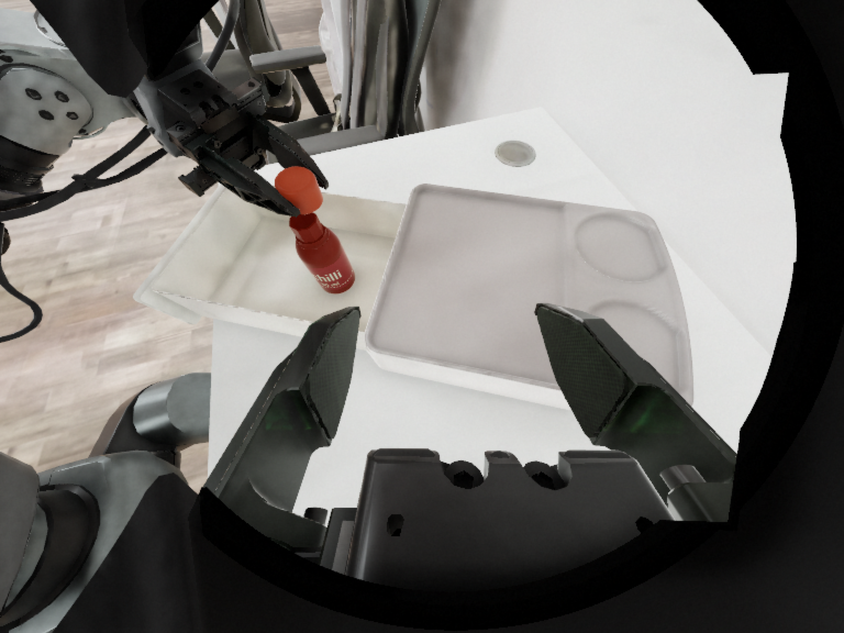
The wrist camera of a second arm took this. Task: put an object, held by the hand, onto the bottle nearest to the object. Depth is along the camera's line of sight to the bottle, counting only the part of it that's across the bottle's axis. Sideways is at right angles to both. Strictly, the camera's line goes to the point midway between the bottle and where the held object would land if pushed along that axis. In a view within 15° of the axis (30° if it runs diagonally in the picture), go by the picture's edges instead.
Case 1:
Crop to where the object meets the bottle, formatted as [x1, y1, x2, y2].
[260, 150, 370, 260]
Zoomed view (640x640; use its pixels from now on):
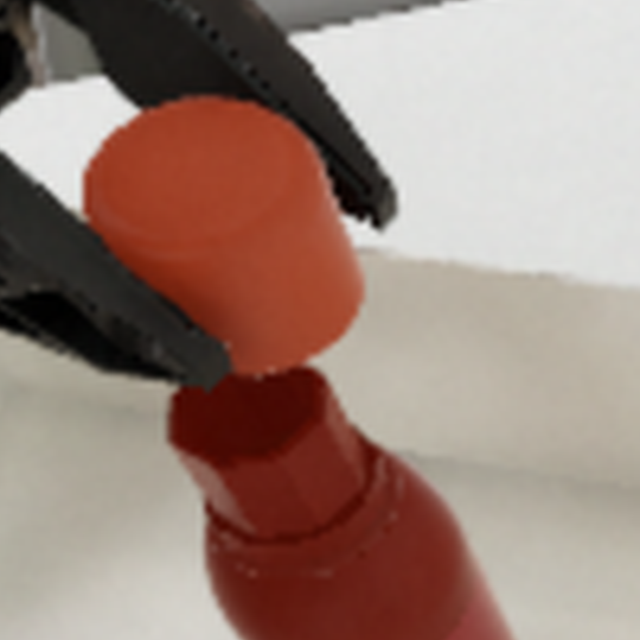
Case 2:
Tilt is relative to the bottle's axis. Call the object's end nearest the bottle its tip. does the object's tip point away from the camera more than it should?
yes
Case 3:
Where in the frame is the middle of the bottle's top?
(247, 407)
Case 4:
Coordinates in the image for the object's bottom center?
(256, 294)
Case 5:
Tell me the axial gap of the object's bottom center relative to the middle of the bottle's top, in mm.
16.8 mm
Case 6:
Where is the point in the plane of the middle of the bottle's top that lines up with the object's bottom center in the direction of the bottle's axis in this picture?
(306, 386)
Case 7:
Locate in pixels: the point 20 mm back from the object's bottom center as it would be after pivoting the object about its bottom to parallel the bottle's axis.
(186, 166)
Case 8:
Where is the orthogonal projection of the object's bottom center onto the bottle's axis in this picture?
(192, 317)
